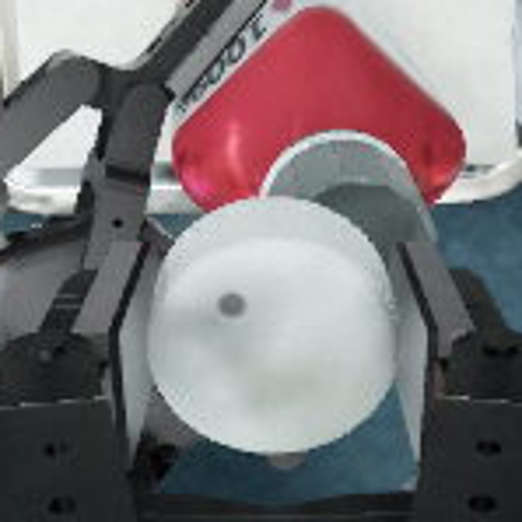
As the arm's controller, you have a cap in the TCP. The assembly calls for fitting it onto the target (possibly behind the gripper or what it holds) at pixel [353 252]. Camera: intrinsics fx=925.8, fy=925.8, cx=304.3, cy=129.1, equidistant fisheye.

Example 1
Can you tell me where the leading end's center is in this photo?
(272, 303)

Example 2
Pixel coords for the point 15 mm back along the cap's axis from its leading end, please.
(274, 347)

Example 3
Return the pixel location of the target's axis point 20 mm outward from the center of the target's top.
(370, 309)

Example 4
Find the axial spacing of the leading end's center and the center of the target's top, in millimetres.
25 mm

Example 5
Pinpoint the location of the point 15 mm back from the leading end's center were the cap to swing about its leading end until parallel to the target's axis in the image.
(280, 356)

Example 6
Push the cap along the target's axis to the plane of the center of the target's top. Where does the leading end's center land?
(261, 229)

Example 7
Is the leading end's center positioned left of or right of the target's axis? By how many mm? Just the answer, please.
left, 17 mm

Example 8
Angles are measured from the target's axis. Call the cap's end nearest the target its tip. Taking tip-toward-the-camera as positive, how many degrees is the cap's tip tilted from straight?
-7 degrees

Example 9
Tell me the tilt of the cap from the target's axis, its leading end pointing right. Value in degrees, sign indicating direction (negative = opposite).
3

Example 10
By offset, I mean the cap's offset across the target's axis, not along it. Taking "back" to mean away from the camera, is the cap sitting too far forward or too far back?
too far forward
